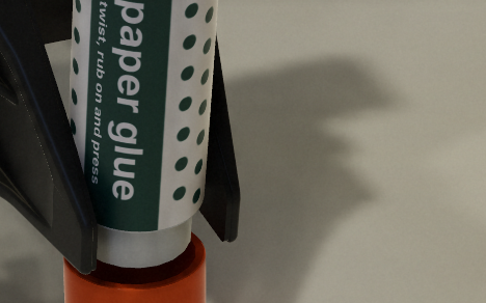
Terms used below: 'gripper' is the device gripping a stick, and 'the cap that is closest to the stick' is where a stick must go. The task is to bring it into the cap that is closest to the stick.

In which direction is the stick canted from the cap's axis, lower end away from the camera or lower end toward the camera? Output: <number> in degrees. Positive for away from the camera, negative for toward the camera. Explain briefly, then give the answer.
If it were straight, the stick would be seen about 59° from end-on
It's seen about 52° from end-on
Its rear end leans 59 - 52 = 7° toward the camera, so its lower end points away from the camera
=> 7
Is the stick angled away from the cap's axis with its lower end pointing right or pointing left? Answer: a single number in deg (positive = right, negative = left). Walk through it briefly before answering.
Lower end at [132, 231]
50 mm back along its center line: [144, 24]
If it were straight, that would be at [128, 8]
The difference has a component of 15.1 px right
At about 5.23 px/mm, that's 15.1 / 5.23 = 2.9 mm
Its rear end leans asin(2.9 / 50) = 3° that way, so its lower end points left
=> -3
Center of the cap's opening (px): [134, 252]
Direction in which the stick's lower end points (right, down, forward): [-0.04, 0.79, 0.61]
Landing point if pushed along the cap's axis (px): [133, 251]
